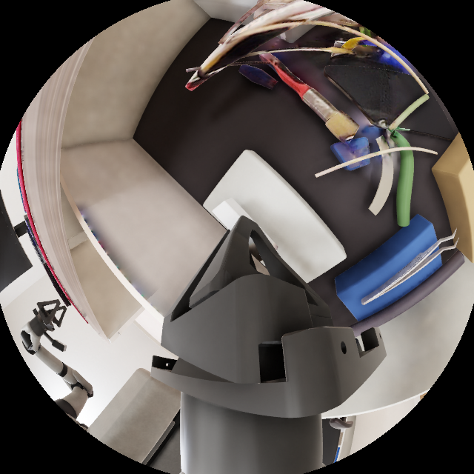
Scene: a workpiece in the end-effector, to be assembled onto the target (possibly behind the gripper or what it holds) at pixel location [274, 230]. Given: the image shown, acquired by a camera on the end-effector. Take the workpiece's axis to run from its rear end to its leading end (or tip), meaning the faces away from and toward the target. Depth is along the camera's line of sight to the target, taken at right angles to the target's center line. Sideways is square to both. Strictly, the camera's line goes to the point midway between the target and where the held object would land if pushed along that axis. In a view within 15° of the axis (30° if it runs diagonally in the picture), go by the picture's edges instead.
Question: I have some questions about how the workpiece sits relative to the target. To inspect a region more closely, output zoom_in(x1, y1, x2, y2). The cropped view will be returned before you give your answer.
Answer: zoom_in(110, 70, 400, 360)
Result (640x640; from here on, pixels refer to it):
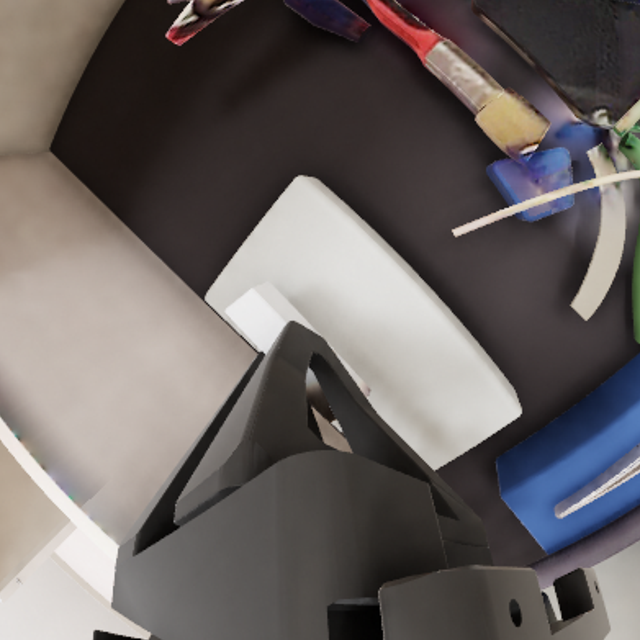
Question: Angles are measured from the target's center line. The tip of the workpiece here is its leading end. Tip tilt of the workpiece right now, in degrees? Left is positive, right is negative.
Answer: -4°
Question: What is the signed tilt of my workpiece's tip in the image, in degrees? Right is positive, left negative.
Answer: 4°
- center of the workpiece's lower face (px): (306, 344)
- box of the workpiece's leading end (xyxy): [243, 284, 370, 403]
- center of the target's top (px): (361, 353)
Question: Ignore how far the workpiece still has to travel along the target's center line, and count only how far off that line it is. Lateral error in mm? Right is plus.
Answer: -19.5 mm
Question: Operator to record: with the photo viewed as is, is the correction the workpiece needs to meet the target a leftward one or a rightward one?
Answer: Rightward
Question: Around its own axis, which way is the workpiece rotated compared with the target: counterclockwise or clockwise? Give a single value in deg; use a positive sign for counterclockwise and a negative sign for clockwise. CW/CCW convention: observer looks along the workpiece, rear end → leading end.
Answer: 0
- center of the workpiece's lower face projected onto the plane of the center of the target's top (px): (320, 327)
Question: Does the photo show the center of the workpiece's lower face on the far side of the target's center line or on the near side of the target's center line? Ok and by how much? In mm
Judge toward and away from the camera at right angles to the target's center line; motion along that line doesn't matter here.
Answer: near side, 0.5 mm
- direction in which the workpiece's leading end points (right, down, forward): [0.41, -0.36, 0.84]
